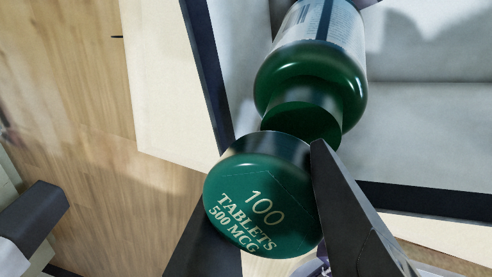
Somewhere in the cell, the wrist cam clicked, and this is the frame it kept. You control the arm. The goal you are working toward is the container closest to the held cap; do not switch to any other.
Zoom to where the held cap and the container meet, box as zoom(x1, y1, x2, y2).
zoom(200, 70, 400, 270)
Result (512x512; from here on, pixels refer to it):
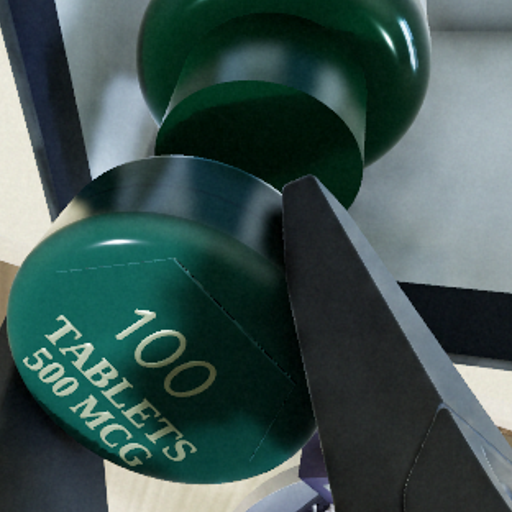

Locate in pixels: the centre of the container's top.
(254, 167)

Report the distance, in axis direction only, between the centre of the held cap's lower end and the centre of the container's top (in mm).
20.2 mm

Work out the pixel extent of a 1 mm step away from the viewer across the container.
5.1

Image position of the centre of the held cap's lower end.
(189, 283)

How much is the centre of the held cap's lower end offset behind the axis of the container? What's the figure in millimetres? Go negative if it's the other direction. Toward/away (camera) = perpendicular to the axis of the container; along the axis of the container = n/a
5.9

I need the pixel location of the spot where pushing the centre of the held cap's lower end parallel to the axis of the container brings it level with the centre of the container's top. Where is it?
(215, 188)

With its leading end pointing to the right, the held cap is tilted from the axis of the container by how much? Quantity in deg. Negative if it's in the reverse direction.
4

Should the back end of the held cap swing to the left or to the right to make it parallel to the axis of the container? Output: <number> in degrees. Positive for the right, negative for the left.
4

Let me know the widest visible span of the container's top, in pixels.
211 px

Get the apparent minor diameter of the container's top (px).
159 px

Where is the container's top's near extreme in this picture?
(277, 82)

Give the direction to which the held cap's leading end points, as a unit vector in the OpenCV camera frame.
[0.31, -0.44, 0.84]

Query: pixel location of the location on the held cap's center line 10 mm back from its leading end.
(171, 328)

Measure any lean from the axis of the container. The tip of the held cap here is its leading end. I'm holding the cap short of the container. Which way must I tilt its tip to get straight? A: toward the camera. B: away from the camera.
A

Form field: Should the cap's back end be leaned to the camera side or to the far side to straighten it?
The back end should be leaned 13° to the far side.

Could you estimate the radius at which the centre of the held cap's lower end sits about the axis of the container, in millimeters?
7.8 mm

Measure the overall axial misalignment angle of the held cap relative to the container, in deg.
13°
